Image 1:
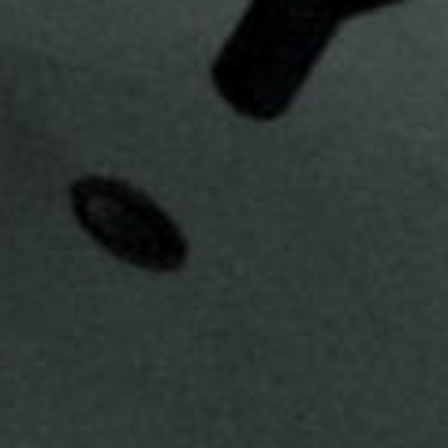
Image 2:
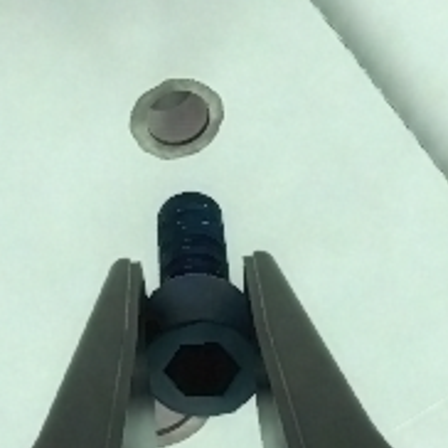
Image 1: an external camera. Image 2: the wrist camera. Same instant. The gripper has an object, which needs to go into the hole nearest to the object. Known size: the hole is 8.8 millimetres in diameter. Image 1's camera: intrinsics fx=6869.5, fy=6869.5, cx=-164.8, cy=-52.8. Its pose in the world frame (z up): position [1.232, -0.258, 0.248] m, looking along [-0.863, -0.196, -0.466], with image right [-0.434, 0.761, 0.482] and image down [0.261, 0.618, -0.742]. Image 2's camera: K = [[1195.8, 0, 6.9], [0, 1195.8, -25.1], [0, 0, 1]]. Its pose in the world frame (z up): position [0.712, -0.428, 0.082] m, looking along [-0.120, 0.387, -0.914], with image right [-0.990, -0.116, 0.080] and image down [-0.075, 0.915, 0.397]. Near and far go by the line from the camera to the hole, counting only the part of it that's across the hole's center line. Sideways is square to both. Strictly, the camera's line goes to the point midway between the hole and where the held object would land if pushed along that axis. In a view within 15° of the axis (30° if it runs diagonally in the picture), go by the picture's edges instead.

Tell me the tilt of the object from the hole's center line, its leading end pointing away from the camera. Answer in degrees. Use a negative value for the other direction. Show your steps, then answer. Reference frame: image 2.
Leading end at [189, 217]
20 mm back along its center line: [197, 319]
If it were straight, that would be at [230, 324]
The difference has a component of 13.8 px toward the camera
At about 7.23 px/mm, that's 13.8 / 7.23 = 1.9 mm
Its tail end leans asin(1.9 / 20) = 5° that way, so its leading end points away from the camera
So: 5

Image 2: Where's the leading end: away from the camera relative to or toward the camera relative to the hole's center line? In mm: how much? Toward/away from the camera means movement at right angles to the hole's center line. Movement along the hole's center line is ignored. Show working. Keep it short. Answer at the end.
Image 2: leading end at [189, 217], hole at [178, 118]
Image 1: leading end at [247, 90], hole at [128, 222]
Let g be the gap along the axis, d the offset away from image 2's camera, and s the offset to the right in image 2
s ≈ -3.4 mm
In image 2 it looks 11.7 mm out along the axis: 0.54 g + 0.84 d + 0.02 s = 11.7
In image 1 it looks 16.4 mm out along the axis: 0.88 g + 0.16 d + 0.45 s = 16.4
Solving: g = 20.2 mm, d = 1.0 mm
So: 1.0 mm away

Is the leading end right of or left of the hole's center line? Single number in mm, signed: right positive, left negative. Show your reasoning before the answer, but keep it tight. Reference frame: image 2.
Leading end at [189, 217], hole at [178, 118]
Gap along the axis ≈ 20.1 mm
Pushed straight in, it lands at [157, 133]
Its miss has a component of 24.3 px left
Scale that way ≈ 7.22 px/mm
Offset = 24.3 / 7.22 = 3.4 mm
So: -3.4

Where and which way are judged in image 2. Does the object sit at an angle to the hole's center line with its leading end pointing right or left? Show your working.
Leading end at [189, 217]
20 mm back along its center line: [197, 319]
If it were straight, that would be at [230, 324]
The difference has a component of 28.2 px left
At about 9.23 px/mm, that's 28.2 / 9.23 = 3.1 mm
Its tail end leans asin(3.1 / 20) = 9° that way, so its leading end points right
So: Right
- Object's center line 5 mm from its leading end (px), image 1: [270, 53]
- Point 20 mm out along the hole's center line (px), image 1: [236, 66]
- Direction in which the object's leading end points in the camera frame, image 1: [-0.39, 0.69, 0.61]
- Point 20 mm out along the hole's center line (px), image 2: [212, 200]
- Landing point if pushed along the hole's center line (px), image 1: [138, 247]

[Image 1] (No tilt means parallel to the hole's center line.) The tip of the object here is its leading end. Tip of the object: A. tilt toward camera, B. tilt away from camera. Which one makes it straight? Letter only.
A

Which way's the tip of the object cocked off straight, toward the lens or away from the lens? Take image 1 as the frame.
Away

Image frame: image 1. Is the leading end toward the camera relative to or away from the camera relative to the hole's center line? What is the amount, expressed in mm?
2.8 mm toward
